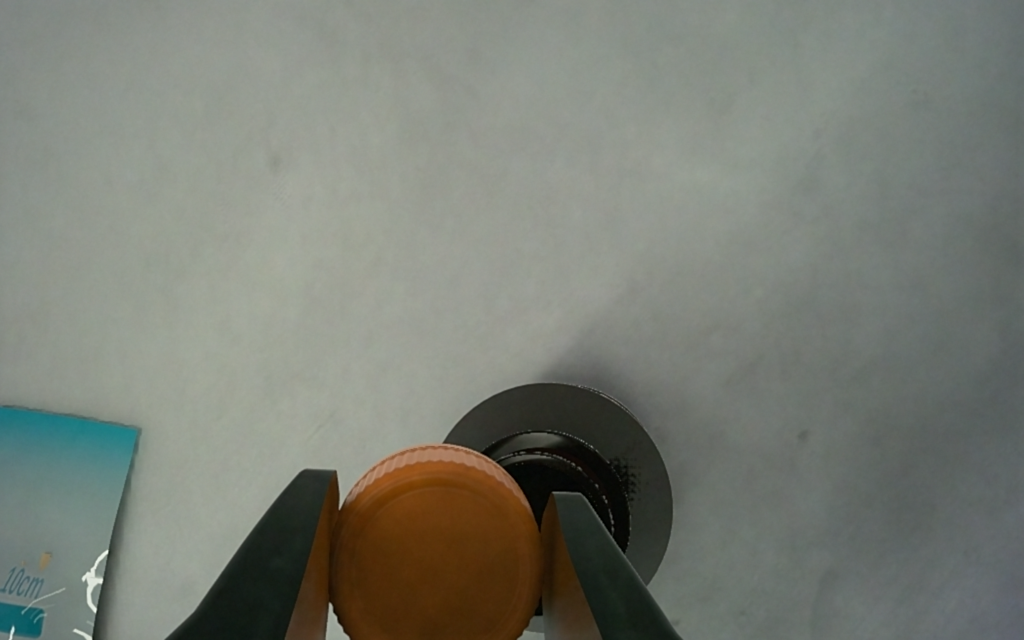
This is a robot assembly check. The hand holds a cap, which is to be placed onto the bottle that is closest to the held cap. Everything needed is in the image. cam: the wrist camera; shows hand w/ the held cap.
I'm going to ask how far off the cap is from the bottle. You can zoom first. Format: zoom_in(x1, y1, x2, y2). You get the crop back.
zoom_in(110, 10, 740, 640)
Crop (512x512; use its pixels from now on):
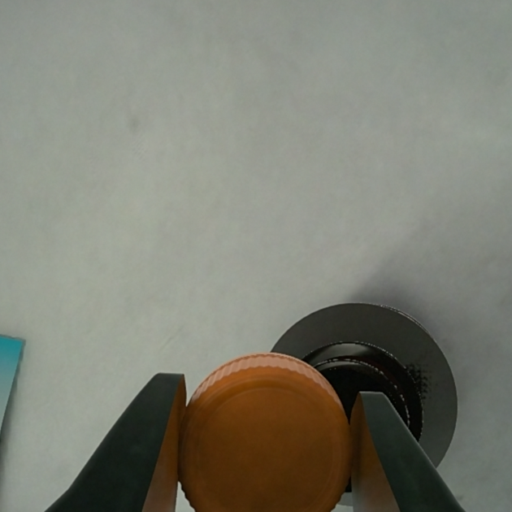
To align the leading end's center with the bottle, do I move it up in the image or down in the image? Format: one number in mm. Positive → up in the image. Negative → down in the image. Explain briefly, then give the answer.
Leading end at [264, 434], bottle at [342, 426]
Gap along the axis ≈ 5.1 mm
Pushed straight on, it lands at [269, 430]
Its miss has a component of 5.2 px down in the image
Scale that way ≈ 5.55 px/mm
Offset = 5.2 / 5.55 = 0.9 mm
Answer: +0.9
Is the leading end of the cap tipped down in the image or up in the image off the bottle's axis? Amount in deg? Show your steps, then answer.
Leading end at [264, 434]
10 mm back along its center line: [264, 447]
If it were straight, that would be at [253, 443]
The difference has a component of 3.5 px down in the image
At about 6.14 px/mm, that's 3.5 / 6.14 = 0.6 mm
Its rear end leans asin(0.6 / 10) = 3° that way, so its leading end points up in the image
Answer: up, 3 degrees
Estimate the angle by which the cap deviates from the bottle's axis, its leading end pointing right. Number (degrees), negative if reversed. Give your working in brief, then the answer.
Leading end at [264, 434]
10 mm back along its center line: [264, 447]
If it were straight, that would be at [253, 443]
The difference has a component of 10.9 px right
At about 5.98 px/mm, that's 10.9 / 5.98 = 1.8 mm
Its rear end leans asin(1.8 / 10) = 10° that way, so its leading end points left
Answer: -10
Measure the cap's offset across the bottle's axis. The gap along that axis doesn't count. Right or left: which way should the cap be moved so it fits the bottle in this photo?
right
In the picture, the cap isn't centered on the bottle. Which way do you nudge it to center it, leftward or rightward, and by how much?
Rightward, 13.4 mm
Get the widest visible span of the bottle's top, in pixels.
134 px
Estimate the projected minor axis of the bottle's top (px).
130 px
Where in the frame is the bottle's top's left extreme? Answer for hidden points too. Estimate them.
[277, 425]
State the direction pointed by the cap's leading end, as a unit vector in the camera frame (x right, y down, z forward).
[-0.08, 0.01, 1.00]
